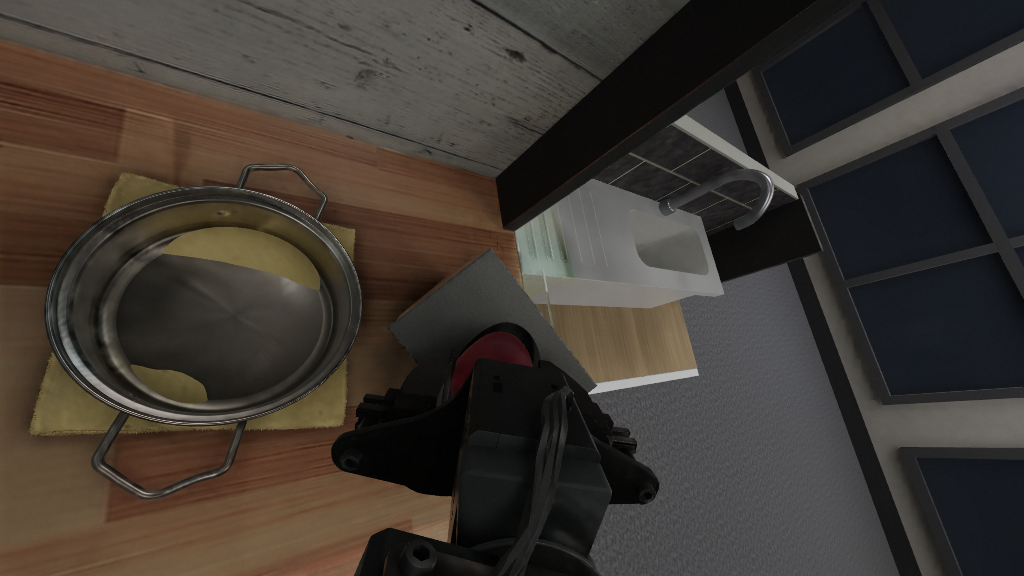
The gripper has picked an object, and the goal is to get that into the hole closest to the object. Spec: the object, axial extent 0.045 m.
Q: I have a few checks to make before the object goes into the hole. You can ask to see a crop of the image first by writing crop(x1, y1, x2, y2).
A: crop(400, 290, 570, 460)
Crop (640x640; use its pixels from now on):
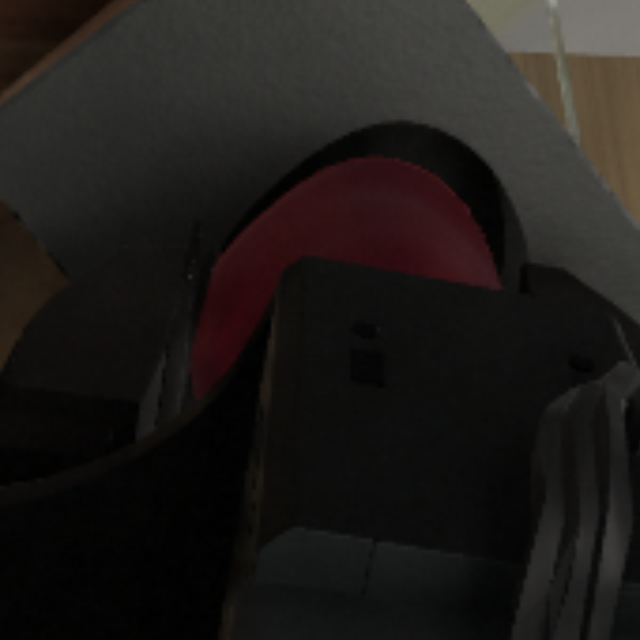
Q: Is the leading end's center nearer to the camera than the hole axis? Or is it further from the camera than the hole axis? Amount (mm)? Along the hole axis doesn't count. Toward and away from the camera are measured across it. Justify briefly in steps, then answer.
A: Leading end at [356, 314], hole at [380, 287]
Gap along the axis ≈ 2.2 mm
Pushed straight in, it lands at [356, 309]
Its miss has a component of 18.1 px further from the camera
Scale that way ≈ 7.18 px/mm
Offset = 18.1 / 7.18 = 2.5 mm
Answer: 2.5 mm further
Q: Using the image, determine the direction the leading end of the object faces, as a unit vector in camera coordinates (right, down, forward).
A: [-0.08, -0.09, 0.99]
